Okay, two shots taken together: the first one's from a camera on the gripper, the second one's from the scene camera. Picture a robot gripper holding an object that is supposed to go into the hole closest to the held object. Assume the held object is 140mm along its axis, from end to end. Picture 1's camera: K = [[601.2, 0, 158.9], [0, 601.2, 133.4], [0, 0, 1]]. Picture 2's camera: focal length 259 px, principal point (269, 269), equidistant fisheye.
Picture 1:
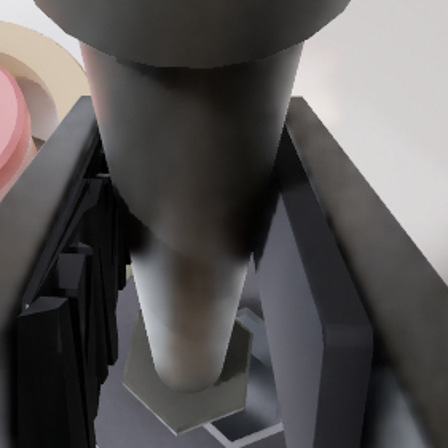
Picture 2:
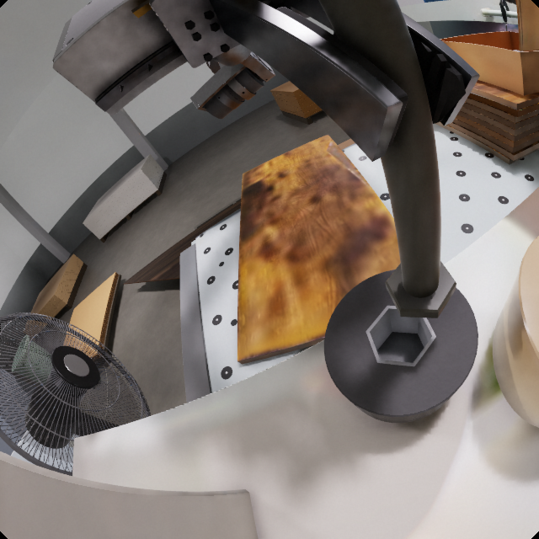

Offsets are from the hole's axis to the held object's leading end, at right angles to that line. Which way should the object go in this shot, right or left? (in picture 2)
It should go left.
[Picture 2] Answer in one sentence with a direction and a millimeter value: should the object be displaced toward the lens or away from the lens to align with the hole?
It should be displaced 10.3 mm toward the lens.
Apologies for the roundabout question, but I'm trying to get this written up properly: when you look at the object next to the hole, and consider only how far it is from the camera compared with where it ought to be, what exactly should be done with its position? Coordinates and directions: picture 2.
Move it closer to the camera
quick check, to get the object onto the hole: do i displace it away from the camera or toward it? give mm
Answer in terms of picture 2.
toward the camera, 10.3 mm
